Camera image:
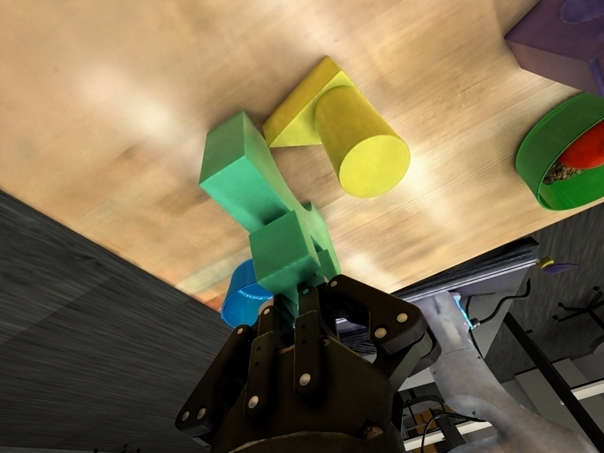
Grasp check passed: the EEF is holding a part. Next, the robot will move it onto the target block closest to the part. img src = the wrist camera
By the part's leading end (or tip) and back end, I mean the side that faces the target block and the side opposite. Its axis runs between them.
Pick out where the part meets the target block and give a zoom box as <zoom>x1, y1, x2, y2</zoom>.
<zoom>140, 70, 420, 350</zoom>
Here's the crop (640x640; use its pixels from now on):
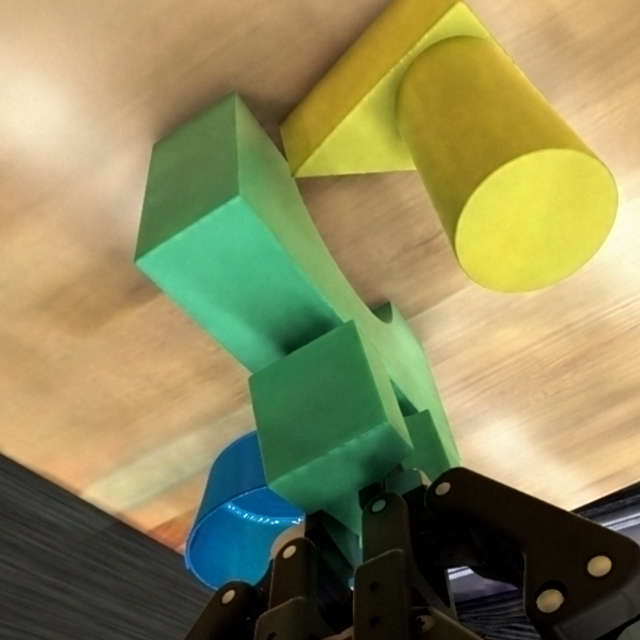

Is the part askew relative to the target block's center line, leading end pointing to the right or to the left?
Left

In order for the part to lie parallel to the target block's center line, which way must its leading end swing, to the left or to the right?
Right

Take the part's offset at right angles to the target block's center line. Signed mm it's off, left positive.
-7.1 mm

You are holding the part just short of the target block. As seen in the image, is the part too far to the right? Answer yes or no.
Yes

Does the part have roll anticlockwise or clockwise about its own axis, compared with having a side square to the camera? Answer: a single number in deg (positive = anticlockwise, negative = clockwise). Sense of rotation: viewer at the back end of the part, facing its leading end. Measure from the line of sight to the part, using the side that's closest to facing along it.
+18.1

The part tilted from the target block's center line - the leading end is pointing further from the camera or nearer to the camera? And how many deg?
5.0° nearer

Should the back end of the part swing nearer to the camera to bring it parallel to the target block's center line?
Yes

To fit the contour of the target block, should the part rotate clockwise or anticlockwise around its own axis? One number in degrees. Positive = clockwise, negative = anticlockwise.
-1.3
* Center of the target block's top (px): [331, 384]
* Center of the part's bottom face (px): [356, 407]
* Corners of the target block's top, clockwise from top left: [130, 264], [239, 195], [463, 464], [387, 499]
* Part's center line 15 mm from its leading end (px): [367, 443]
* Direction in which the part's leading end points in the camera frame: [-0.25, -0.72, 0.65]
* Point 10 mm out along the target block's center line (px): [334, 405]
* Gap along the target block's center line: 12.5 mm
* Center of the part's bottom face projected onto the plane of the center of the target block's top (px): [350, 381]
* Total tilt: 6.6°
